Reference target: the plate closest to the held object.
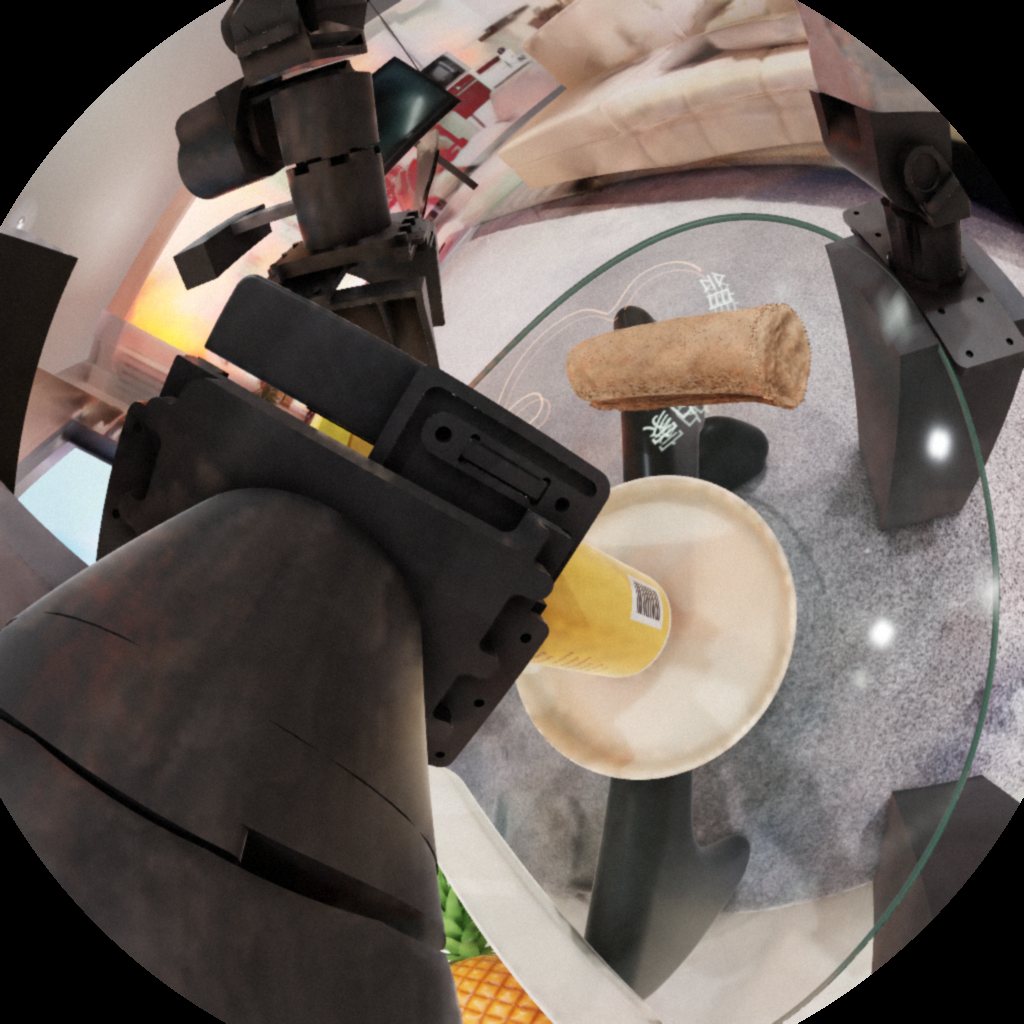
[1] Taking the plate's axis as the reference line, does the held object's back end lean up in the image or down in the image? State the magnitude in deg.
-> Up, 2°
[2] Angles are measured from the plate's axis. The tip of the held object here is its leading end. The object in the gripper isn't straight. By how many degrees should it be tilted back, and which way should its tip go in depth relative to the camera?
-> 5°, tip away from the camera
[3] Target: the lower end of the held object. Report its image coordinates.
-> [624, 624]
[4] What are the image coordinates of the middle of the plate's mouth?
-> [629, 621]
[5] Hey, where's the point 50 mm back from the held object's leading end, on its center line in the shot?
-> [571, 606]
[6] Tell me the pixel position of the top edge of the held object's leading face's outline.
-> [639, 574]
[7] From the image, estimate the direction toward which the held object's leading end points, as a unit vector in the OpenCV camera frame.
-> [0.74, 0.38, 0.55]
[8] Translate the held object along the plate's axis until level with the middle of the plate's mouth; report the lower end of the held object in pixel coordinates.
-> [627, 625]
